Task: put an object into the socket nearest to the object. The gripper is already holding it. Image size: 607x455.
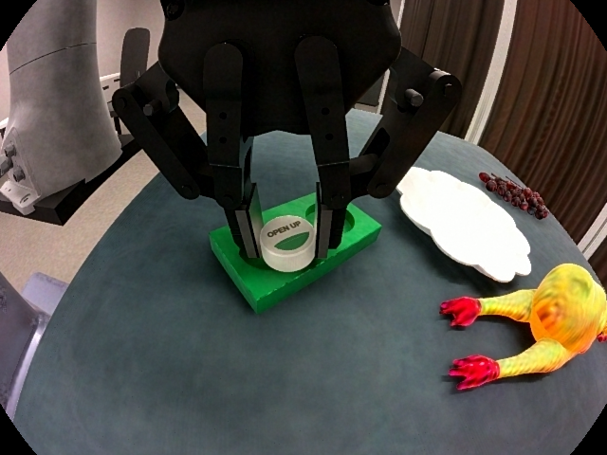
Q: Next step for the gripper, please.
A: Swing the object's back end 8 degrees right and 4 degrees away from the camera, pivoting on its lower end. Shift the object 13 mm left and 4 mm away from the camera. Then guide it straight in.

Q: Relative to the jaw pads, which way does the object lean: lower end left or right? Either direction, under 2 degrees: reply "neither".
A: neither

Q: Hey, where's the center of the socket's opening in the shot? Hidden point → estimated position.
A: [267, 246]

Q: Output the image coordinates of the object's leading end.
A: [288, 249]

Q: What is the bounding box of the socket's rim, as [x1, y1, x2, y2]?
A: [237, 226, 297, 269]

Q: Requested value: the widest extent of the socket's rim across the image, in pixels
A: 60

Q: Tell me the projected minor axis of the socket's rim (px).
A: 43

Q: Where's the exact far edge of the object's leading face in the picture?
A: [289, 230]

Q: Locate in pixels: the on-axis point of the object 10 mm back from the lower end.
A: [287, 238]

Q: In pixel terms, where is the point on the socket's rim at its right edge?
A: [298, 248]

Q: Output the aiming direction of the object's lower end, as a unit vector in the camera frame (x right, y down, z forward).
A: [0.01, 0.70, 0.71]

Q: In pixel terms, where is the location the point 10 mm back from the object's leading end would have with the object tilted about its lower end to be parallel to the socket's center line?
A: [290, 237]

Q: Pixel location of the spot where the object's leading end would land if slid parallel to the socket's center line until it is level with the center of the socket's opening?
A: [288, 253]

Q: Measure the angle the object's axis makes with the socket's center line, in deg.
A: 9
